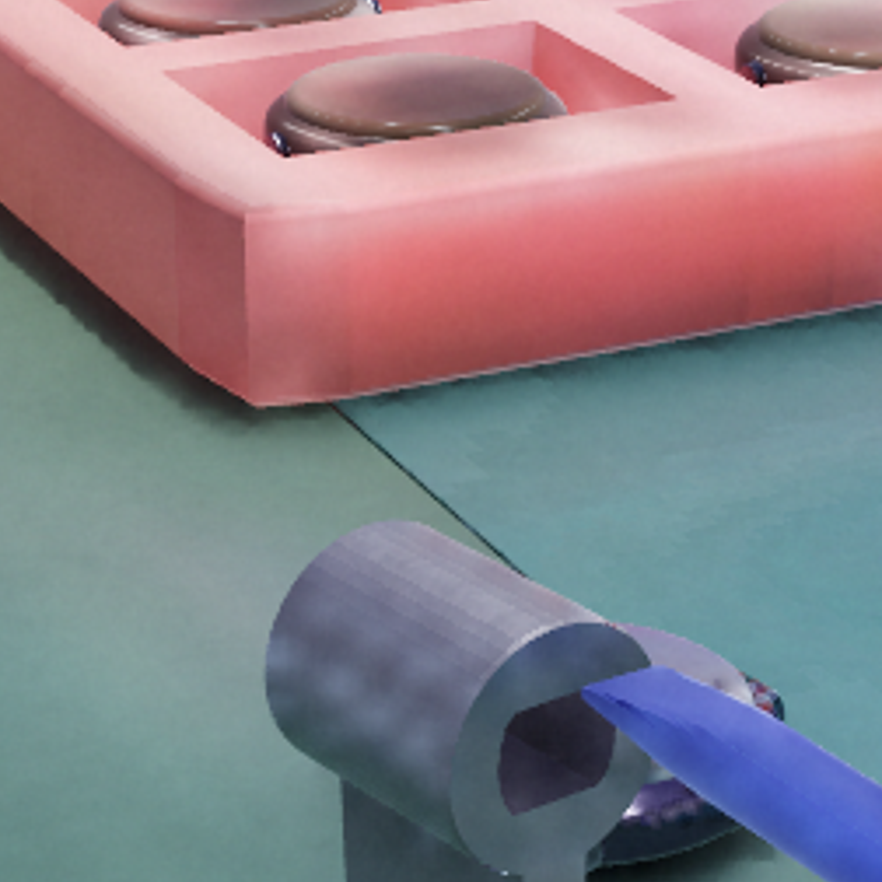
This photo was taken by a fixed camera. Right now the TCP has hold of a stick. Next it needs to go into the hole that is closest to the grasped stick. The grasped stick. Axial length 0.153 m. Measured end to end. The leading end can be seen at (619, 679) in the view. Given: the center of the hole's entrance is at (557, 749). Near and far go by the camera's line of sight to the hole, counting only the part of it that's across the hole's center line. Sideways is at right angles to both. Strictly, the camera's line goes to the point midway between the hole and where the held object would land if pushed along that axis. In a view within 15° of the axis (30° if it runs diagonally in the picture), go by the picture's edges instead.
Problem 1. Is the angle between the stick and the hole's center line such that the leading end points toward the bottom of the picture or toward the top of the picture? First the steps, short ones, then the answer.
Leading end at (619, 679)
30 mm back along its center line: (862, 839)
If it were straight, that would be at (875, 817)
The difference has a component of 26.0 px toward the bottom of the picture
At about 13.39 px/mm, that's 26.0 / 13.39 = 1.9 mm
Its tail end leans asin(1.9 / 30) = 4° that way, so its leading end points toward the top of the picture
So: Up

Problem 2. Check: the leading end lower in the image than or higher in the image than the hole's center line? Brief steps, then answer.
Leading end at (619, 679), hole at (557, 749)
Gap along the axis ≈ 2.4 mm
Pushed straight in, it lands at (601, 669)
Its miss has a component of 91.4 px toward the top of the picture
Scale that way ≈ 12.32 px/mm
Offset = 91.4 / 12.32 = 7.4 mm
So: Higher

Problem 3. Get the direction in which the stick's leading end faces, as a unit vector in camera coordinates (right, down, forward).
[-0.56, -0.38, 0.73]

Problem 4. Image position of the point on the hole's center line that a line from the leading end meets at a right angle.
(575, 759)
